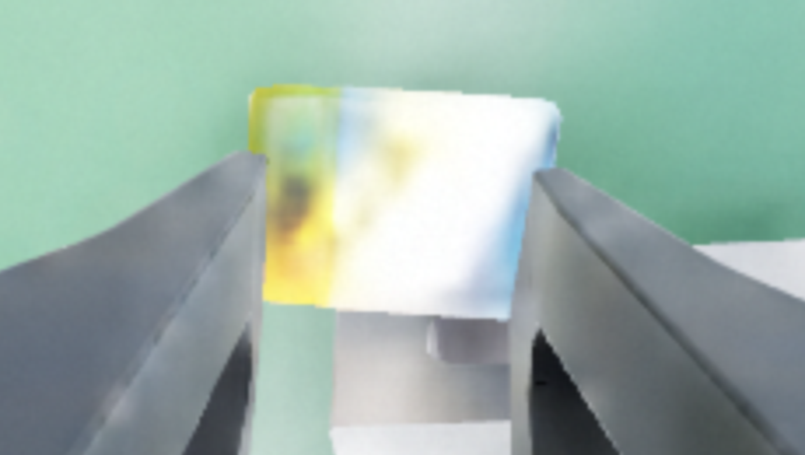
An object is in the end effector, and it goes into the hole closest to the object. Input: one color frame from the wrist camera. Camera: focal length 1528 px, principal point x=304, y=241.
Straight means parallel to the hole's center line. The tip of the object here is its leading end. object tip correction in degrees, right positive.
10
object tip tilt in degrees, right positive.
-10
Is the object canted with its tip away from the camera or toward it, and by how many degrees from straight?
Tip toward the camera, 11°
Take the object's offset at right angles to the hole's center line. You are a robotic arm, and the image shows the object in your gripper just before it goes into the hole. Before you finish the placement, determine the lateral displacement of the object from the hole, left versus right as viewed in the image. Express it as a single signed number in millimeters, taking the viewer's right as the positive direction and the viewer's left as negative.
-15.9 mm
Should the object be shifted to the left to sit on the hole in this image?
No
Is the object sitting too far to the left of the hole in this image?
Yes
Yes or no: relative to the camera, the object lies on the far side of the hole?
Yes
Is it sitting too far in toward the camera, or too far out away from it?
Too far out away from it
